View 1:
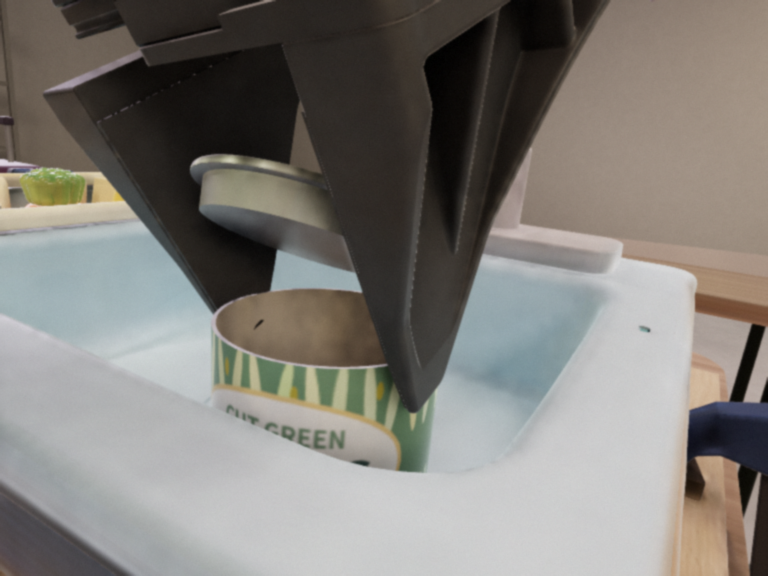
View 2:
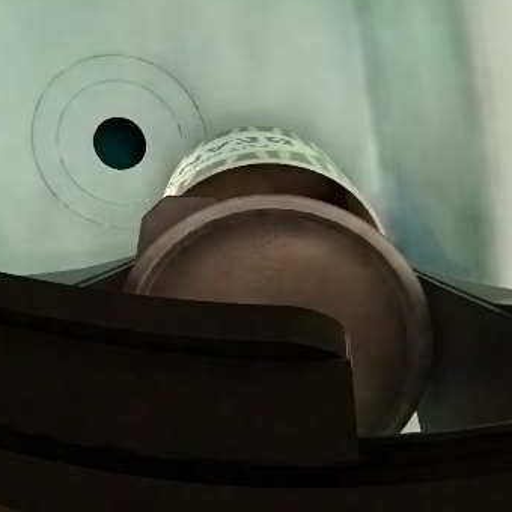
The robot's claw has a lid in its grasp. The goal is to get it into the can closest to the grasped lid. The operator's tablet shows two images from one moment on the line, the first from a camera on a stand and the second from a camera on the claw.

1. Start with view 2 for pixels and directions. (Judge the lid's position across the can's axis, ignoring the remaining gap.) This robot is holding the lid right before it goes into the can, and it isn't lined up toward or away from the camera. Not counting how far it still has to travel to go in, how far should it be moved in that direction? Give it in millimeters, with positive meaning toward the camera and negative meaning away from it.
+7.4 mm
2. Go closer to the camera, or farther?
Closer.
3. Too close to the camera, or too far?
Too far.
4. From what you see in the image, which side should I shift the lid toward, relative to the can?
The right
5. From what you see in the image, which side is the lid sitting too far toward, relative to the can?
The left
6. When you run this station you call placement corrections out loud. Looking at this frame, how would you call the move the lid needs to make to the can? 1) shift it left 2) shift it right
2
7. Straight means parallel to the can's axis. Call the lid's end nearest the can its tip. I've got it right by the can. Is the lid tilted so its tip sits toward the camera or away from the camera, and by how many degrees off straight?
Tip away from the camera, 24.5°
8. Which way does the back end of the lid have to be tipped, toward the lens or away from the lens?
Away from the lens
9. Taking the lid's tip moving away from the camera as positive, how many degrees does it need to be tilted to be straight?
-24.5°
